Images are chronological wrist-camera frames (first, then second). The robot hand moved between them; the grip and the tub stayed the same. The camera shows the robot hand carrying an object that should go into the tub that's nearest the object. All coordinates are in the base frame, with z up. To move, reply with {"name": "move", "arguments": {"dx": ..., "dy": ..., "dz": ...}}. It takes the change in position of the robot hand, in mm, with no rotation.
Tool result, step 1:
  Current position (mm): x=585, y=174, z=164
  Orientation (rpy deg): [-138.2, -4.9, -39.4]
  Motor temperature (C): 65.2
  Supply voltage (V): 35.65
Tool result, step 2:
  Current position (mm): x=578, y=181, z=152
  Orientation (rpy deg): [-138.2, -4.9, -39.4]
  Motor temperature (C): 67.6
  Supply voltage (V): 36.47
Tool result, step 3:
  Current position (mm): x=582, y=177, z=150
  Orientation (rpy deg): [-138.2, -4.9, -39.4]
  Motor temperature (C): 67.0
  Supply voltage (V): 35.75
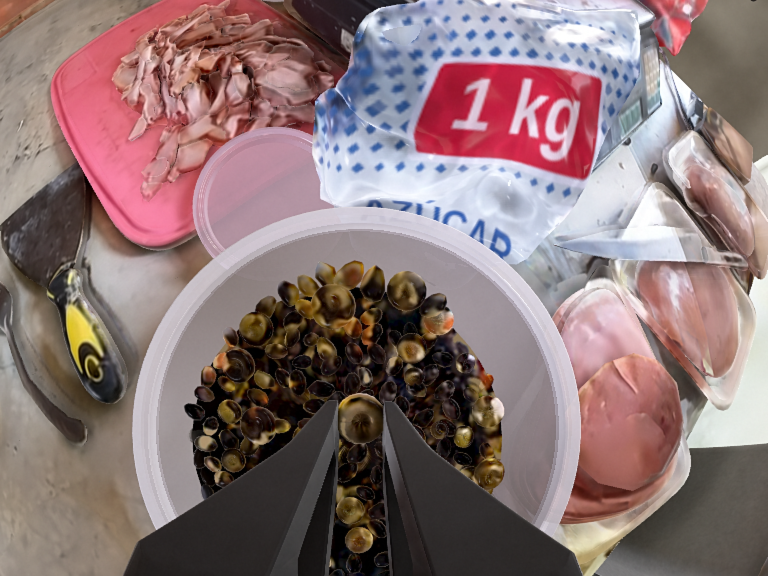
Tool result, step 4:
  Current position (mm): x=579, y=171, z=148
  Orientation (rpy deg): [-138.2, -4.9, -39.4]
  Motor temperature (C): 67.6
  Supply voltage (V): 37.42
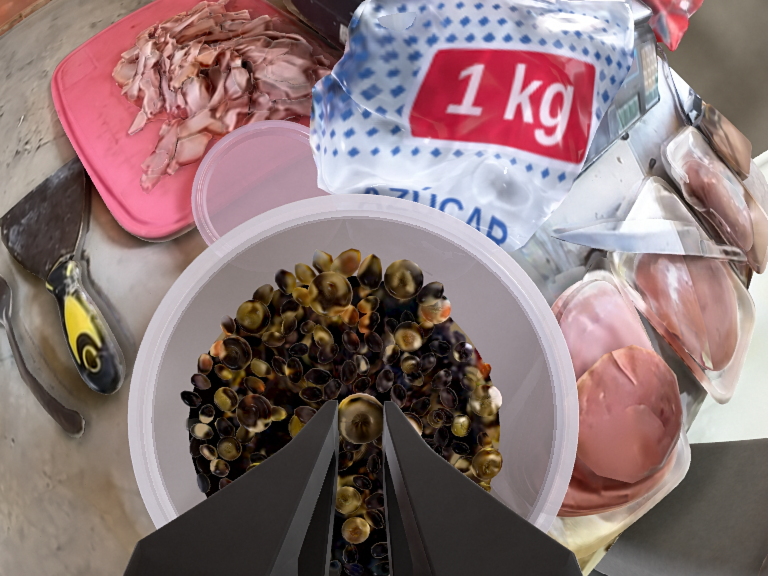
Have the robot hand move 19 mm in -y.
{"name": "move", "arguments": {"dx": 0, "dy": -19, "dz": 0}}
